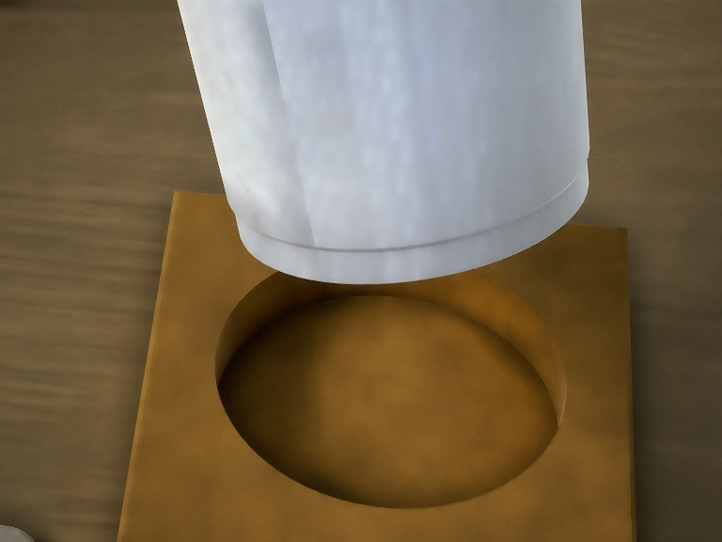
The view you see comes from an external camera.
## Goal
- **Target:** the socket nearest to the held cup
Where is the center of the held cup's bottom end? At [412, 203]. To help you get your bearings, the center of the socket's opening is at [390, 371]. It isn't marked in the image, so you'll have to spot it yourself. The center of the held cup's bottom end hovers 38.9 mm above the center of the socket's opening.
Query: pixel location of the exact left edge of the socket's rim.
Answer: [213, 353]
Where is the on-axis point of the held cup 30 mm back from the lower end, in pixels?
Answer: [386, 50]
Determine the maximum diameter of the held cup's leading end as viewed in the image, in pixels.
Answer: 353 px
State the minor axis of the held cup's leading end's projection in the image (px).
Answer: 148 px
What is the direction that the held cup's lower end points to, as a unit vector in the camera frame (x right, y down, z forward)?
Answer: [0.16, 0.88, 0.44]
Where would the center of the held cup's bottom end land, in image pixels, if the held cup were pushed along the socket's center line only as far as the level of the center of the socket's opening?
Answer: [397, 349]
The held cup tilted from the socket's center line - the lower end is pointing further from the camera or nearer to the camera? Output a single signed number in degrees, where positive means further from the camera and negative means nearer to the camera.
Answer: -17.7
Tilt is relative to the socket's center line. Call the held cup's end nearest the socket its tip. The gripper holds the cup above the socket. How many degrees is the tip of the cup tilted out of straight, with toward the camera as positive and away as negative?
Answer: +17.7°
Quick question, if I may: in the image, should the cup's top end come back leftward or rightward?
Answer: It should come back 13.9° rightward.
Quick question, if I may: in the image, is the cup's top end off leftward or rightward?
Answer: It is off 13.9° leftward.
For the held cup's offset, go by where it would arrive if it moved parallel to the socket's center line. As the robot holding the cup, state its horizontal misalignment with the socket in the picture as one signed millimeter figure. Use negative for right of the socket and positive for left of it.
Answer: -0.9 mm
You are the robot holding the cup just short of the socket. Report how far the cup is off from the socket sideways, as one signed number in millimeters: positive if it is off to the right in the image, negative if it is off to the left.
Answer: +0.9 mm
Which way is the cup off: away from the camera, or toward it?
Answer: away
